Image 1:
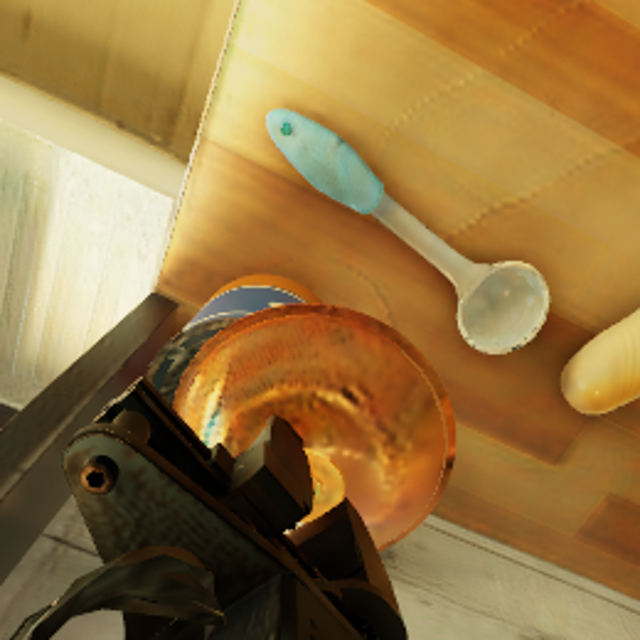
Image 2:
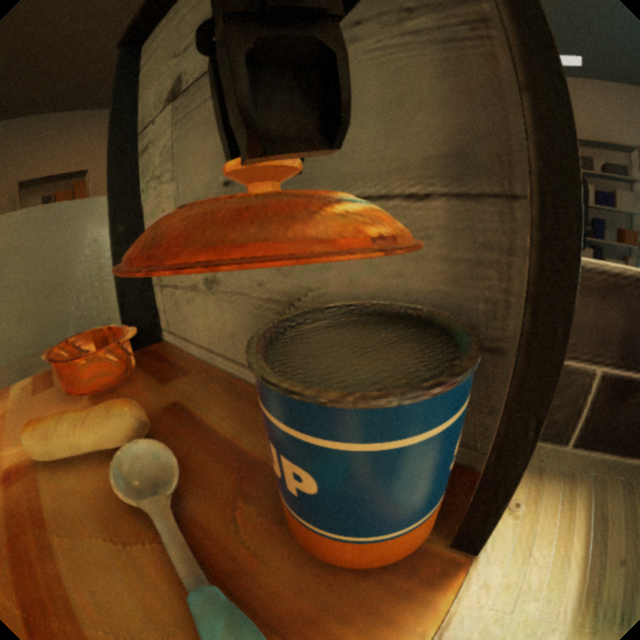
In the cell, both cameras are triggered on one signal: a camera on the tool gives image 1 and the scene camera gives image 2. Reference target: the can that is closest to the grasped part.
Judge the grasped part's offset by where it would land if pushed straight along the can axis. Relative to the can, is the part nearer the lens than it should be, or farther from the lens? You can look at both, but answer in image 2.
Farther
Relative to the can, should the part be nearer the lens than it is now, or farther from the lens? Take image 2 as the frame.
Nearer
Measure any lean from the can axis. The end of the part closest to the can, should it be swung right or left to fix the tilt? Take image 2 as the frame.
It should be swung right.
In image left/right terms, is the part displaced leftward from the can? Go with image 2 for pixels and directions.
Yes
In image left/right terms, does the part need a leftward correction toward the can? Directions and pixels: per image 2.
No
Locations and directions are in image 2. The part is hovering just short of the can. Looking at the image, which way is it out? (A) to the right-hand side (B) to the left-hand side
B
